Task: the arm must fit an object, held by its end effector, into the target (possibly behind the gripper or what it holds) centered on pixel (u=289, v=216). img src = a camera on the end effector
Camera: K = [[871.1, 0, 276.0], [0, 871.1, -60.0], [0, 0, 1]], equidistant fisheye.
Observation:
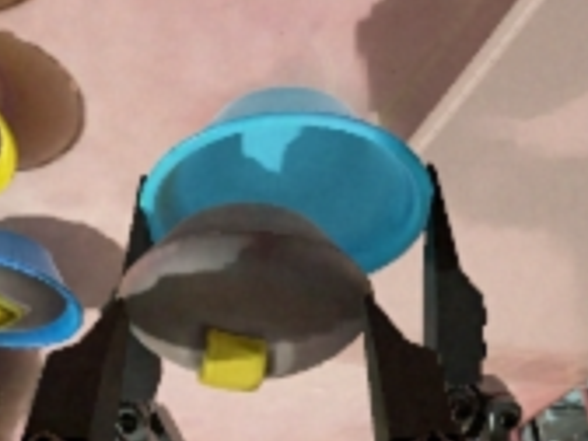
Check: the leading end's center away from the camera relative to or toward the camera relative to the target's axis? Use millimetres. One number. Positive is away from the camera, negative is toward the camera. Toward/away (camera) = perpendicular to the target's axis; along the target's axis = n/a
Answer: 4.0
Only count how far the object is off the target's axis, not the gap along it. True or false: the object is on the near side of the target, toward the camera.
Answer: False
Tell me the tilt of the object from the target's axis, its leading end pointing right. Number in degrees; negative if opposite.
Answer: 1
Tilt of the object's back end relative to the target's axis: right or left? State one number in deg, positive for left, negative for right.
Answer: 1
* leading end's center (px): x=248, y=249
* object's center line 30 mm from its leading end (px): x=247, y=349
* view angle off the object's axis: 54 degrees
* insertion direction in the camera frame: [-0.03, -0.57, 0.82]
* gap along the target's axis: 7.3 mm
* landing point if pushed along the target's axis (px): x=248, y=226
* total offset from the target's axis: 11.4 mm
